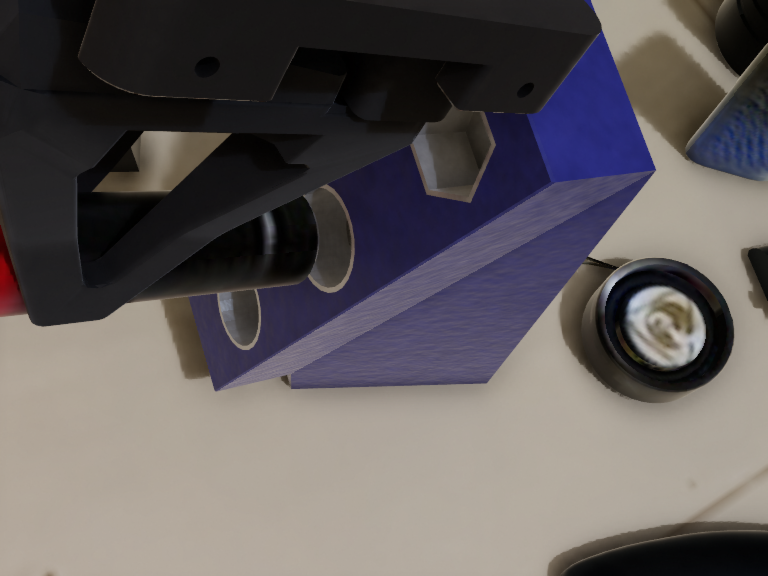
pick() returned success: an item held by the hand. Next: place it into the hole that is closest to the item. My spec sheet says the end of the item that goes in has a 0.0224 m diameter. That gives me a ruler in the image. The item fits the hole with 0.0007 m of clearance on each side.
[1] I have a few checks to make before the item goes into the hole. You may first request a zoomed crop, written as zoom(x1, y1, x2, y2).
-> zoom(10, 70, 450, 510)
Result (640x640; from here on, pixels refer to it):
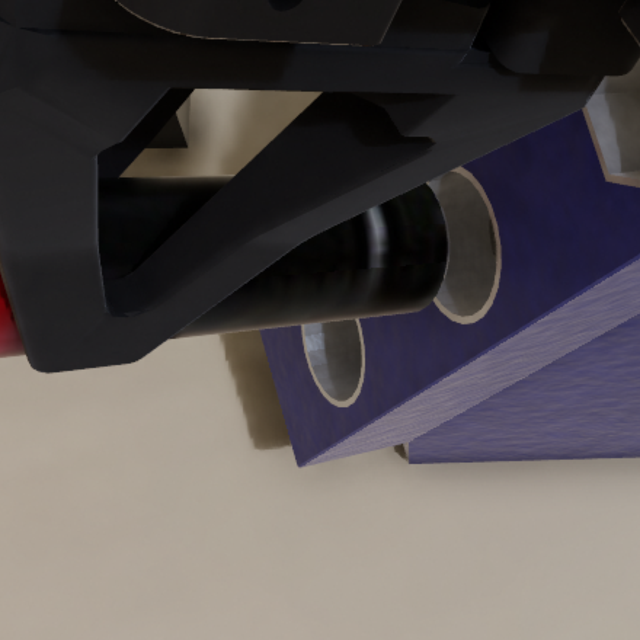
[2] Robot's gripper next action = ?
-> Tilt the item's rear end 3 deg toward the bottom of the picture and 5 deg further from the camera, pivoting on its leading end. Shift the item 1 mm toward the bottom of the picture and 1 mm further from the camera. Then push it straight in.
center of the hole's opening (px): [455, 244]
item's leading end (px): [414, 241]
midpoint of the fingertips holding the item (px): [53, 286]
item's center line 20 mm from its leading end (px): [303, 249]
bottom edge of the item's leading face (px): [421, 311]
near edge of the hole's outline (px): [495, 239]
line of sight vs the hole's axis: 58 deg
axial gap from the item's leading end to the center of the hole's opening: 8 mm
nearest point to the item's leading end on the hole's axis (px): [412, 250]
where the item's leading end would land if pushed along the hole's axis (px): [457, 235]
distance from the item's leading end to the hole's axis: 2 mm
